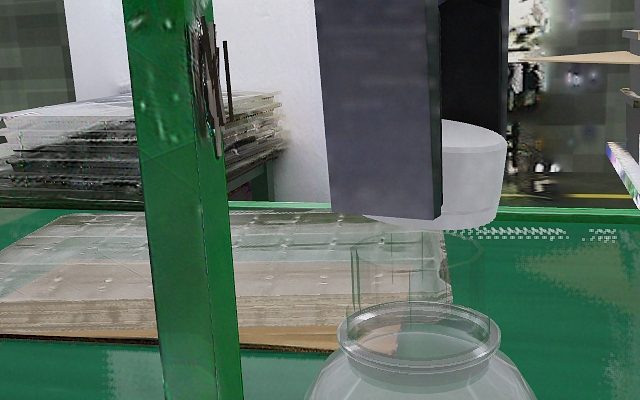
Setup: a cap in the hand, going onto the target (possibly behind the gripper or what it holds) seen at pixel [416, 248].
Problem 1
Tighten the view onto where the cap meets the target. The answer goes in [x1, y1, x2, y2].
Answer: [310, 110, 570, 370]
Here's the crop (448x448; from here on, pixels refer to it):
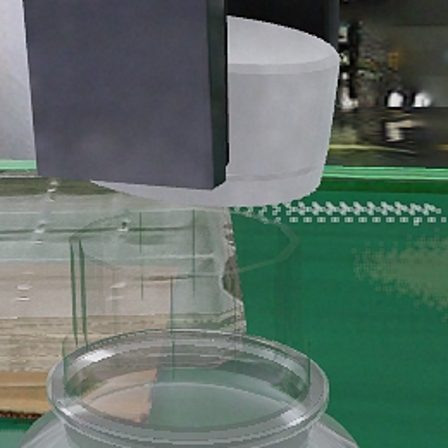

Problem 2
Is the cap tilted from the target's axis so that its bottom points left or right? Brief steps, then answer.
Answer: Bottom at [183, 161]
10 mm back along its center line: [192, 93]
If it were straight, that would be at [182, 92]
The difference has a component of 9.6 px right
At about 7.2 px/mm, that's 9.6 / 7.2 = 1.3 mm
Its upper end leans asin(1.3 / 10) = 7° that way, so its bottom points left
Answer: left

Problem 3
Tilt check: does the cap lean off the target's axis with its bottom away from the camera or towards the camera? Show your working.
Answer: Bottom at [183, 161]
10 mm back along its center line: [192, 93]
If it were straight, that would be at [182, 92]
The difference has a component of 0.6 px towards the camera
At about 1.34 px/mm, that's 0.6 / 1.34 = 0.4 mm
Its upper end leans asin(0.4 / 10) = 2° that way, so its bottom points away from the camera
Answer: away
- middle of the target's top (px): [183, 239]
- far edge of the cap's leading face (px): [184, 127]
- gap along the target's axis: 11.4 mm
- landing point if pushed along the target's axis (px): [185, 238]
